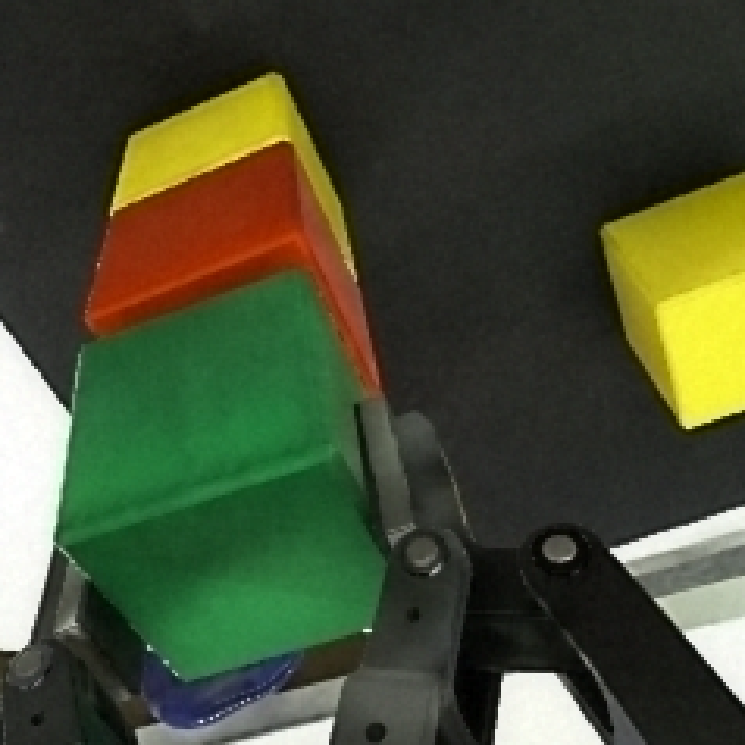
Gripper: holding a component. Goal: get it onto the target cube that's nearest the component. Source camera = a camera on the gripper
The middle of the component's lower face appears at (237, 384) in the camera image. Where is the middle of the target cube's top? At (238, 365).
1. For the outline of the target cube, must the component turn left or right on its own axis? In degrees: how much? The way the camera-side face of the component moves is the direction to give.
1° left

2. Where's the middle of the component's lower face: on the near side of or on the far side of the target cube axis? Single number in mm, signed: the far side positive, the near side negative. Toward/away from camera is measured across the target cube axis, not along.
+2.9

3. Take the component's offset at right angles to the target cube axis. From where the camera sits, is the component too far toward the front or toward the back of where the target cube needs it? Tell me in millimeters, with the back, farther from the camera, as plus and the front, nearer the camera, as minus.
+2.9 mm

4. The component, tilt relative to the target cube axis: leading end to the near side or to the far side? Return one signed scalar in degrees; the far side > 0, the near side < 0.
-6

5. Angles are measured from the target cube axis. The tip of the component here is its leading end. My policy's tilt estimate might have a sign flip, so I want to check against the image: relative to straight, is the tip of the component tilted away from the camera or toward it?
The tip is tilted toward the camera.

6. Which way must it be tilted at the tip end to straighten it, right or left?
right

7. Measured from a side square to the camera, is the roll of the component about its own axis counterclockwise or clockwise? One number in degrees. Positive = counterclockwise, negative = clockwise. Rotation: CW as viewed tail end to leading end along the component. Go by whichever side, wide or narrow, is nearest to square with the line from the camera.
+21

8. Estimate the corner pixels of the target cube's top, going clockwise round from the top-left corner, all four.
(81, 318), (299, 232), (382, 408), (186, 477)

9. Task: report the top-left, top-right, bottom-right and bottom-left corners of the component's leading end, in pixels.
(78, 342), (304, 260), (381, 422), (182, 487)

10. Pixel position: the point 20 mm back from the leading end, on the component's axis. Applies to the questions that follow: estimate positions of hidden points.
(241, 454)

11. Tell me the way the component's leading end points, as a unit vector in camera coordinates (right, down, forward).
[-0.07, -0.61, 0.79]

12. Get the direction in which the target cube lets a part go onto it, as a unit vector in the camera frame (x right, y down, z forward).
[-0.04, -0.53, 0.84]

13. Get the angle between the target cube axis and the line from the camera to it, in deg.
36

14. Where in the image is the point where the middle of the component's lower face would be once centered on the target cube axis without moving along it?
(238, 373)

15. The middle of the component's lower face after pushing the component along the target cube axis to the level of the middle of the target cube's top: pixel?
(237, 376)

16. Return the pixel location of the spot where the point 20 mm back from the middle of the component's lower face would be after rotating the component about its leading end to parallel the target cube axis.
(237, 447)
